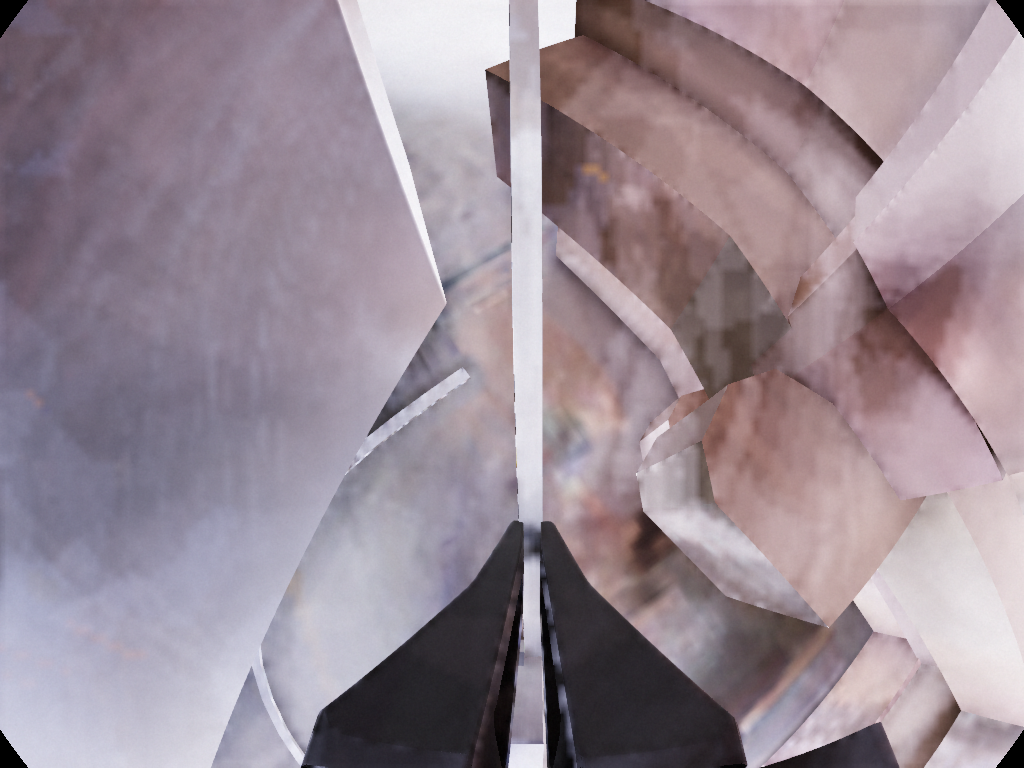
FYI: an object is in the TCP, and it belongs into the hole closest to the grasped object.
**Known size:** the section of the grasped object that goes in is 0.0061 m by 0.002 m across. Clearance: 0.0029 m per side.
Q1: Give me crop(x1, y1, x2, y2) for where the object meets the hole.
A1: crop(440, 560, 580, 700)
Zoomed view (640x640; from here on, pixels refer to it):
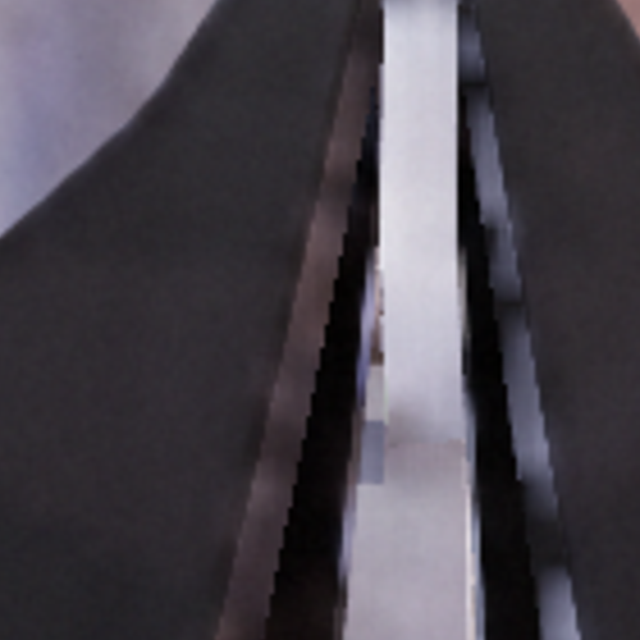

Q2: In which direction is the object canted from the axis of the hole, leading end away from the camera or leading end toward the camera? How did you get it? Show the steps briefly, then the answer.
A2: If it were straight, the object would be seen about 47° from end-on
It's seen about 34° from end-on
Its tail end leans 47 - 34 = 13° toward the camera, so its leading end points away from the camera
Answer: Away
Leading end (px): [427, 432]
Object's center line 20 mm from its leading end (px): [428, 278]
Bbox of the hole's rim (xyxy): [224, 415, 384, 484]
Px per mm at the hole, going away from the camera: 8.4
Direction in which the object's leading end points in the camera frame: [0.03, 0.94, 0.34]
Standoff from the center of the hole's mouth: 2.6 mm
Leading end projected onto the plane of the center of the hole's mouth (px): [426, 456]
